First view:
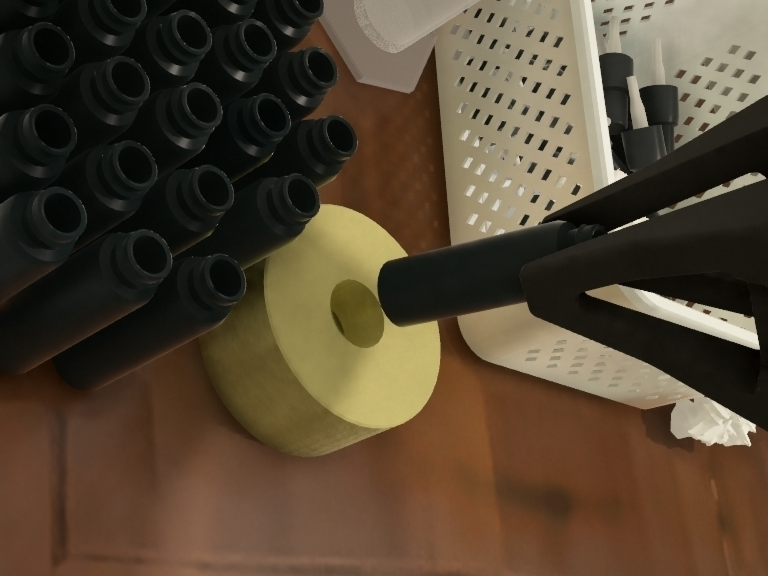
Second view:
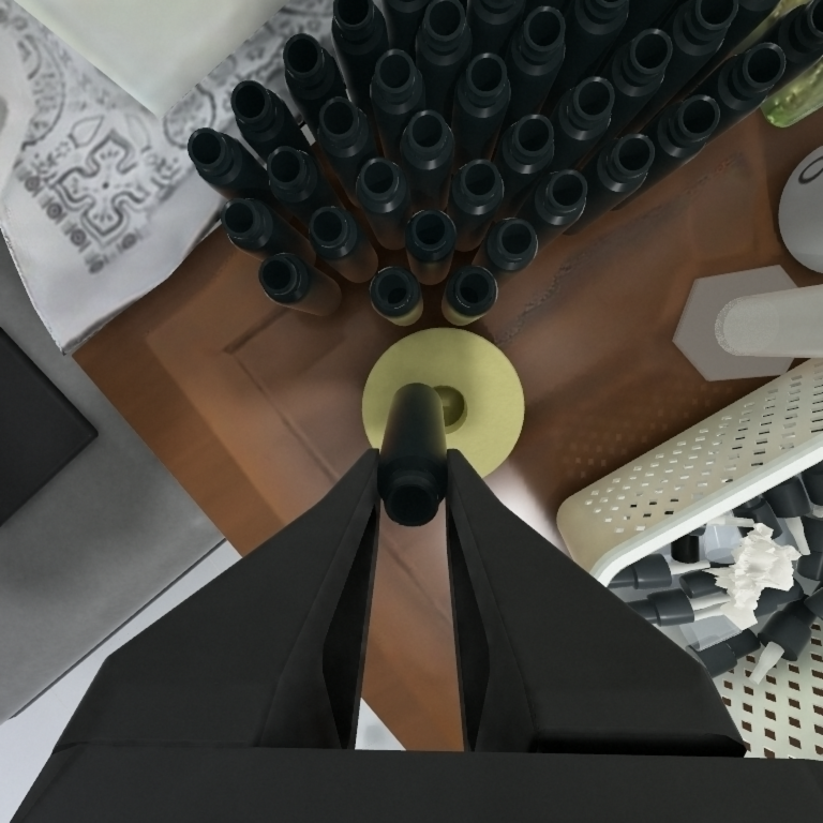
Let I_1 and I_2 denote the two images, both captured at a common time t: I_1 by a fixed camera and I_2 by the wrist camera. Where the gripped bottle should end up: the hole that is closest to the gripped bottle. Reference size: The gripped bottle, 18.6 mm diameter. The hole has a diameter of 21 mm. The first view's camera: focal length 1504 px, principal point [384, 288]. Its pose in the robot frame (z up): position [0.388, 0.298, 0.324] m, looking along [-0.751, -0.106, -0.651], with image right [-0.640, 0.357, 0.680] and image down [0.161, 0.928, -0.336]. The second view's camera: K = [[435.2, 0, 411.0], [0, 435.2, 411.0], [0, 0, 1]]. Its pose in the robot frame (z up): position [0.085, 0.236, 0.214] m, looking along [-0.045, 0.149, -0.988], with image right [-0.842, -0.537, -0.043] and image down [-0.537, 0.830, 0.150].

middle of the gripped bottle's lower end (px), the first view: [395, 294]
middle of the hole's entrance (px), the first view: [357, 313]
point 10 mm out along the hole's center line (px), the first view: [381, 302]
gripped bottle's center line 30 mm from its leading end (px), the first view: [488, 273]
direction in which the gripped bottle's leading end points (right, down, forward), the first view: [-0.81, 0.18, 0.56]
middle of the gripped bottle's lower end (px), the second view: [416, 406]
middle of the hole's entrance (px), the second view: [442, 410]
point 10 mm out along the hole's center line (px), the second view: [443, 413]
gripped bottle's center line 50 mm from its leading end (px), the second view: [412, 475]
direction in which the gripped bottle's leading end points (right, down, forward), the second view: [0.03, -0.36, 0.93]
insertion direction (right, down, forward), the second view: [0.04, -0.15, 0.99]
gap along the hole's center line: 26 mm
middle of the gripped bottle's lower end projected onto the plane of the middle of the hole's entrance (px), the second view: [418, 398]
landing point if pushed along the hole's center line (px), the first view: [333, 324]

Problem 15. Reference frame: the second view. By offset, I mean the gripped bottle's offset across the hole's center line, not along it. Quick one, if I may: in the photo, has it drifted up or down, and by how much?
Up, 5 mm

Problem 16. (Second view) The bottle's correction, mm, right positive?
10 mm

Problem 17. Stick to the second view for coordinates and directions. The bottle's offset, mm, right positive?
-10 mm

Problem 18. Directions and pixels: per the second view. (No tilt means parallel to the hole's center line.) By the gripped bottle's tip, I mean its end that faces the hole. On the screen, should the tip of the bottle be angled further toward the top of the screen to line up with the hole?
No

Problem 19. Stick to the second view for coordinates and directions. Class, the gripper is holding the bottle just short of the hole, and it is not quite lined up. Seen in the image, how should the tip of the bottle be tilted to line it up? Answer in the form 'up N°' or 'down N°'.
down 12.7°

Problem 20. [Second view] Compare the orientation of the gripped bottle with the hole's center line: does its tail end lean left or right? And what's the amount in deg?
right, 0.7°
